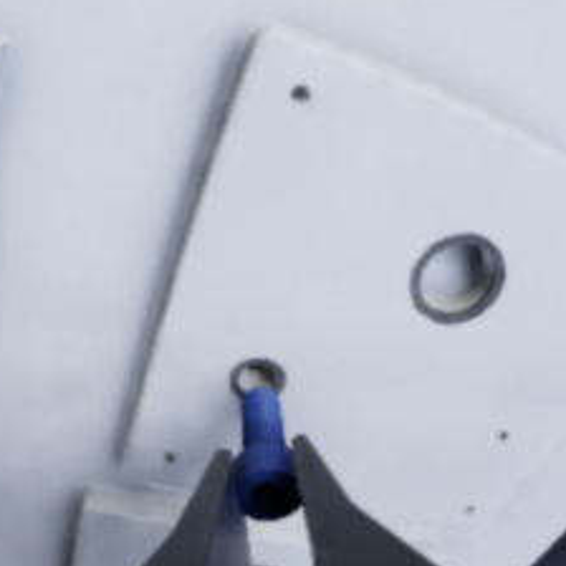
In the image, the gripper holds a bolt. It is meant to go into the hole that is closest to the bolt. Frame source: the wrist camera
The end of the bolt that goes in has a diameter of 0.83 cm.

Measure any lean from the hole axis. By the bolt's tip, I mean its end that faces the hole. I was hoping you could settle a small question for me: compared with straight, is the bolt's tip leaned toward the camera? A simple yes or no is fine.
No
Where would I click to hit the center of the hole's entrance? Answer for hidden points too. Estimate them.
[257, 381]
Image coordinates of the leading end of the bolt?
[260, 403]
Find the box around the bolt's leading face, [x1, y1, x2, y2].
[240, 386, 280, 418]
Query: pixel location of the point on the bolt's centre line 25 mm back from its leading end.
[267, 485]
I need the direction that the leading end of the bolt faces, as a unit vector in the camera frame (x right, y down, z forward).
[-0.09, -0.60, 0.80]
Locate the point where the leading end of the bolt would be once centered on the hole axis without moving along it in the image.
[260, 404]
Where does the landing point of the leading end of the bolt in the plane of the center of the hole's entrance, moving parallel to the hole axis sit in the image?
[257, 379]
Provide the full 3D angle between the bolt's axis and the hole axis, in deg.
4.1°
